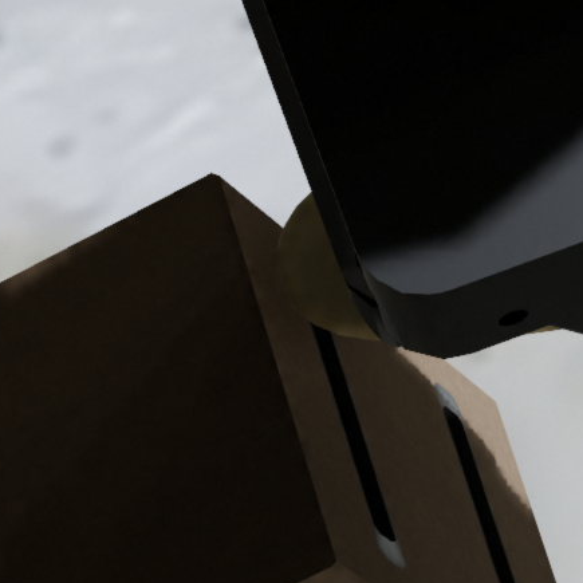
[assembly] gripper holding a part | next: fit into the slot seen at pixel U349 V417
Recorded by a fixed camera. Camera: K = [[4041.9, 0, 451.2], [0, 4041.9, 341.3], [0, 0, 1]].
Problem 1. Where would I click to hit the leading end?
[283, 281]
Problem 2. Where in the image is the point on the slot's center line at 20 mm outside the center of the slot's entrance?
[512, 336]
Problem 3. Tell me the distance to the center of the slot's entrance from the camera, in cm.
43.0 cm
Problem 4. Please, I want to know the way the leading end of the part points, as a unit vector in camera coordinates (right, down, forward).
[-0.95, 0.31, -0.08]
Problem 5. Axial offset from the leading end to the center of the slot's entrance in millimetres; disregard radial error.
2.7 mm
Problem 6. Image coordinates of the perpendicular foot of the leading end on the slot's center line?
[370, 406]
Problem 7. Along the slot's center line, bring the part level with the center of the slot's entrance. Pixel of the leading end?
[261, 292]
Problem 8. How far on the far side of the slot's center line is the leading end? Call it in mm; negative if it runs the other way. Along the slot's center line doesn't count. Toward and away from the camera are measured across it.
-8.3
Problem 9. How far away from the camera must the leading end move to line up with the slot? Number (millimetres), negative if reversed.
8.3
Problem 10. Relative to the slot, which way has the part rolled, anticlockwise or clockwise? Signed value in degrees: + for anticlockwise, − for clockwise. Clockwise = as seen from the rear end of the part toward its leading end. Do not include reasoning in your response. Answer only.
0
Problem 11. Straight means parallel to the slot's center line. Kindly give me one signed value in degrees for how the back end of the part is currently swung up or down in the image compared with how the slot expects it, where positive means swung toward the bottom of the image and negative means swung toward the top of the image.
+9°
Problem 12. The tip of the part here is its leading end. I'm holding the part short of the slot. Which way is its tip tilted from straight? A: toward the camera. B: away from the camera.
A
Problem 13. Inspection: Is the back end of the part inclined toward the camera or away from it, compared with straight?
The back end is inclined 19° away from the camera.
